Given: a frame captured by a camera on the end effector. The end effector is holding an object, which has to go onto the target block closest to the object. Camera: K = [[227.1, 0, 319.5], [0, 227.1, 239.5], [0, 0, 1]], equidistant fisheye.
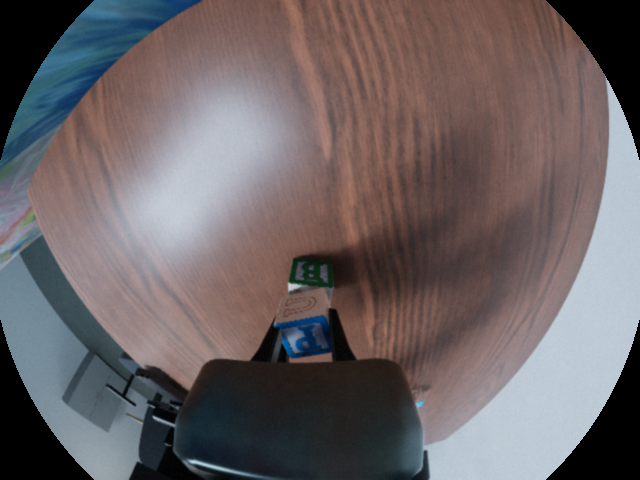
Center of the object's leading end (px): (308, 309)
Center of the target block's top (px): (309, 301)
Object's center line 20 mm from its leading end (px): (307, 328)
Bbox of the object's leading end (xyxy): [280, 286, 335, 329]
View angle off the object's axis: 37°
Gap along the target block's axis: 5 mm
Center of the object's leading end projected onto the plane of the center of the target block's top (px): (309, 304)
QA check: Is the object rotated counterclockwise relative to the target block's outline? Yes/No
Yes
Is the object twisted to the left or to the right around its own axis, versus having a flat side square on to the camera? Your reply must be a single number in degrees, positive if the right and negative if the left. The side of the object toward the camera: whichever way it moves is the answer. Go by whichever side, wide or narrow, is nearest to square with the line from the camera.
-21
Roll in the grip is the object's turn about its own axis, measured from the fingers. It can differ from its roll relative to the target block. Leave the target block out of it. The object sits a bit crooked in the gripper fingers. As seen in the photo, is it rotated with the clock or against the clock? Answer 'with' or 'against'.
against
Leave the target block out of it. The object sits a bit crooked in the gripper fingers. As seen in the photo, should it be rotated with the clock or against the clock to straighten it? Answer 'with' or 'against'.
with
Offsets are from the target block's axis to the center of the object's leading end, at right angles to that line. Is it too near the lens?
No
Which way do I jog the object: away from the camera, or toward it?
toward
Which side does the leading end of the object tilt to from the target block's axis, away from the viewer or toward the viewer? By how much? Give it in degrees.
10° away
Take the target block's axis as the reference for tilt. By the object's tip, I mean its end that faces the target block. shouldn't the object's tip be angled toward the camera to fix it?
yes
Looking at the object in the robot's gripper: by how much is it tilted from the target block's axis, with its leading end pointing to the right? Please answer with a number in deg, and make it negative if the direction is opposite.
1
